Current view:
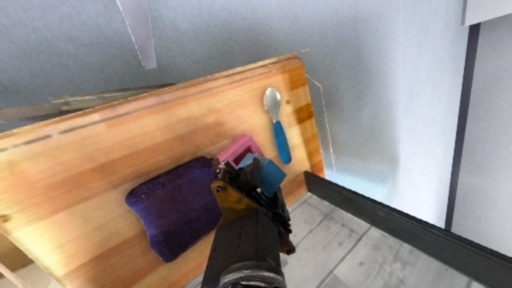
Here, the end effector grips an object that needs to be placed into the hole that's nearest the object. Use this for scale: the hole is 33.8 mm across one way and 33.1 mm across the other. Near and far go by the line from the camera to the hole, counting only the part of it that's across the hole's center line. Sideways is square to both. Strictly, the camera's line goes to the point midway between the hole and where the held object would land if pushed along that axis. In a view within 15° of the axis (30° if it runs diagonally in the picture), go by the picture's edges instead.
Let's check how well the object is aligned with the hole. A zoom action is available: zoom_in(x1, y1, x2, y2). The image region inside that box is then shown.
zoom_in(200, 120, 300, 220)
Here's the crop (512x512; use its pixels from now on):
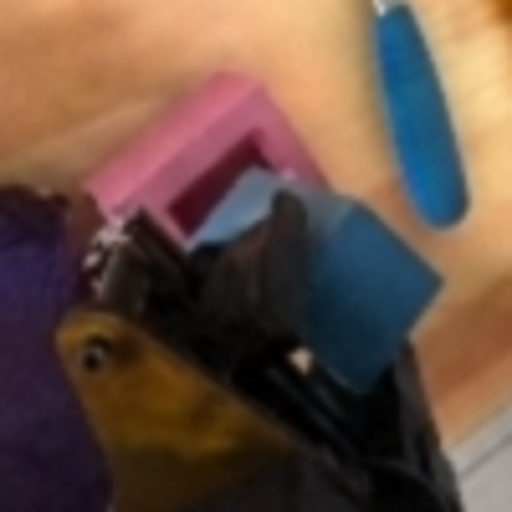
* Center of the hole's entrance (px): [244, 209]
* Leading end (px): [254, 240]
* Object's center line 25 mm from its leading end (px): [292, 261]
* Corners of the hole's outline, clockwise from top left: [163, 207], [258, 124], [318, 211], [231, 293]
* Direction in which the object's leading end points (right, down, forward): [-0.40, -0.07, 0.91]
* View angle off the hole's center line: 30 degrees

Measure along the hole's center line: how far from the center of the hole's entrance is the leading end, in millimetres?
Unclear from this far: about 0 to 16 mm. A closer look would settle it.
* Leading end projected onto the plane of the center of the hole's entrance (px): [246, 236]
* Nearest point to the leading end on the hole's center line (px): [252, 214]
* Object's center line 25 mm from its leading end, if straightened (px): [300, 269]

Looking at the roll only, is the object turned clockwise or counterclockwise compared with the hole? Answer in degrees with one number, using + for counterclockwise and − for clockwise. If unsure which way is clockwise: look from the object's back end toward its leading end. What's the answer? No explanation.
10

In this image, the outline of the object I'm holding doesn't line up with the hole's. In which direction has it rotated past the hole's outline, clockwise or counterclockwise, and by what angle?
Counterclockwise, 10°.

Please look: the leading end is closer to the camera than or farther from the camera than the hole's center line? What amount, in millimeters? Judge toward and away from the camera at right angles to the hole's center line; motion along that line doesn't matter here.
4.7 mm farther

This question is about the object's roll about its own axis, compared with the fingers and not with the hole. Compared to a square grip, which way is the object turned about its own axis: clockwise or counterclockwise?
Counterclockwise

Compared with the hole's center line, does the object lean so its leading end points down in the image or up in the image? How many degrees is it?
1 degree down

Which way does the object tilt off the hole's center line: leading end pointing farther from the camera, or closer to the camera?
Farther

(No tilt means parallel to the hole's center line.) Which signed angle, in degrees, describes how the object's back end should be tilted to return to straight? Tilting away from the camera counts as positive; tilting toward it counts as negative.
+7°
